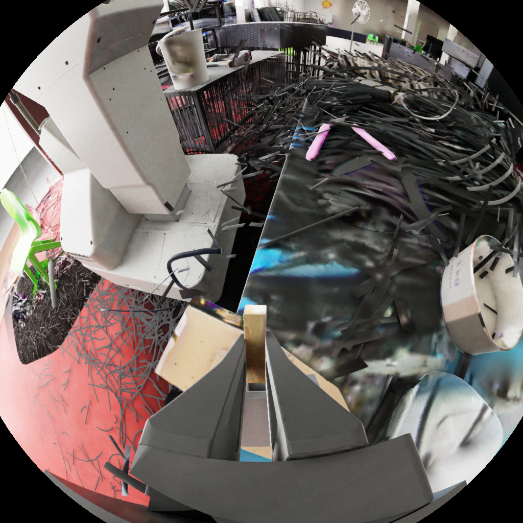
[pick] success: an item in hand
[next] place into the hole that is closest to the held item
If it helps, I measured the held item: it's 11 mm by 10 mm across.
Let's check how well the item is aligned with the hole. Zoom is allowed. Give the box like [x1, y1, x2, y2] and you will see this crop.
[210, 290, 330, 410]
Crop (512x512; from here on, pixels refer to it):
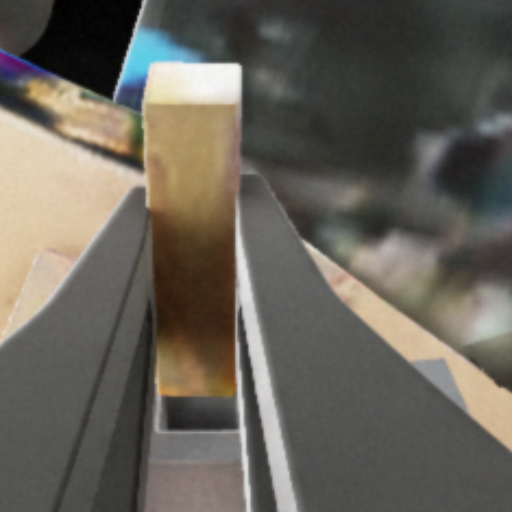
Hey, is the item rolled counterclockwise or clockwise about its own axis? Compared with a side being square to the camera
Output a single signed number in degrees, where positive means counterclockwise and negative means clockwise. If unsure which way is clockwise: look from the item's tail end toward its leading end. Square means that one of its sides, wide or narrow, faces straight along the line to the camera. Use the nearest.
-3
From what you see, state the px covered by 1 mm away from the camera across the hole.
3.8
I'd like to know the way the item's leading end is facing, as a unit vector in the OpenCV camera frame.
[0.00, 0.97, 0.24]
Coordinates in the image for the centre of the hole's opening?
(200, 409)
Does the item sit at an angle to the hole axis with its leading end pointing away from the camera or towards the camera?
Away
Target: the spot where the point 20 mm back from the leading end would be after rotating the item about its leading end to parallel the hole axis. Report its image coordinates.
(195, 252)
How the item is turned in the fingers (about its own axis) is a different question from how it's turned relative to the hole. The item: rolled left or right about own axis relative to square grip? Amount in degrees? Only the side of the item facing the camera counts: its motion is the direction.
2 degrees left
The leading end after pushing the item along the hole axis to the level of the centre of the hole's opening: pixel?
(199, 415)
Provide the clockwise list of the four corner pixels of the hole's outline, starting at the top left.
(161, 389), (240, 388), (242, 430), (158, 430)
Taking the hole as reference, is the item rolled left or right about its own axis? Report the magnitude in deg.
2 degrees left
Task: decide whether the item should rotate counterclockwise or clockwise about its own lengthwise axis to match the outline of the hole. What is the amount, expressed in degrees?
2 degrees counterclockwise
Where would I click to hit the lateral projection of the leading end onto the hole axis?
(199, 367)
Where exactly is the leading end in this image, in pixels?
(198, 373)
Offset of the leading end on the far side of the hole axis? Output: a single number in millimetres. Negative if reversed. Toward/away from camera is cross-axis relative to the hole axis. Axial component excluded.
-2
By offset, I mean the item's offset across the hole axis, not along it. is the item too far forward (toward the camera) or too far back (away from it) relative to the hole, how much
too far forward, 2 mm
